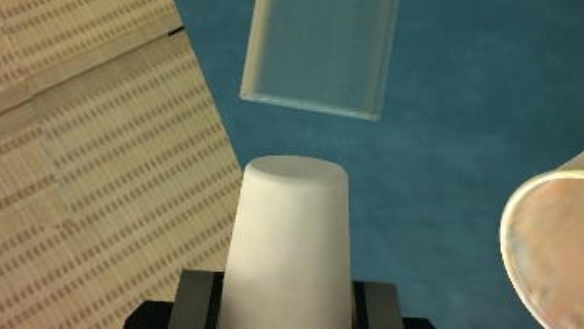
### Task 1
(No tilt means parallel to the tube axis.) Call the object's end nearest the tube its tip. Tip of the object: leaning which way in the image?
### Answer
Left
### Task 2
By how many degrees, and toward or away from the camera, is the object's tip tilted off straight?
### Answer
10.2 degrees, toward the camera.
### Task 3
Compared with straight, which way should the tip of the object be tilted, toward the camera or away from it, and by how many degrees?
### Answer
Away from the camera, 10.2°
